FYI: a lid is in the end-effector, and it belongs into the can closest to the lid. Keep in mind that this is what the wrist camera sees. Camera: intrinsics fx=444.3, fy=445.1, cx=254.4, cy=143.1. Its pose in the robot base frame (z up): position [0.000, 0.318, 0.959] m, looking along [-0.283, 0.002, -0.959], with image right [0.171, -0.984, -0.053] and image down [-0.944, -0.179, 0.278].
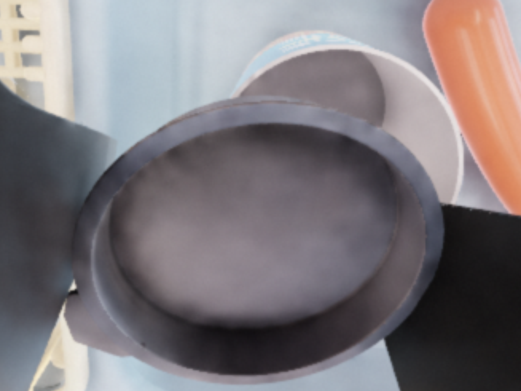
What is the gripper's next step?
Swing the lid's back end 6° to the left and 14° toward the viewer, pivoting on its leading end. Move the lid 17.9 mm to the right and 2.5 mm toward the viewer. Then slide it straight in.

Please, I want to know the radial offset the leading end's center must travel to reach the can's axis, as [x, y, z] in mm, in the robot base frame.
[7.5, -16.4, 0.0]

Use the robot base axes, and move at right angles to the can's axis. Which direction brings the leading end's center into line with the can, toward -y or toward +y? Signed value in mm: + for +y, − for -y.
-16.4

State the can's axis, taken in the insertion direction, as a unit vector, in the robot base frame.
[0.00, 0.00, -1.00]

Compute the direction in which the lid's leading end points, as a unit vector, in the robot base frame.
[0.20, 0.17, -0.96]

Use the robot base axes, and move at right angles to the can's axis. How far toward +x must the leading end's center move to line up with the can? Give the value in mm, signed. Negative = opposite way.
7.5
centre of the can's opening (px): (332, 174)
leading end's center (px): (257, 229)
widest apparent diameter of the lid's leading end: 293 px
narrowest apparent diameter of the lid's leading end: 230 px
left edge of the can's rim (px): (211, 185)
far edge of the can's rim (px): (341, 281)
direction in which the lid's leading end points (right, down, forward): [-0.08, -0.49, 0.87]
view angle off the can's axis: 21°
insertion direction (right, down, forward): [0.05, -0.28, 0.96]
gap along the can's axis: 20.9 mm
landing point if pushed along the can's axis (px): (261, 190)
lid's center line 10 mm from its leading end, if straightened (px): (254, 255)
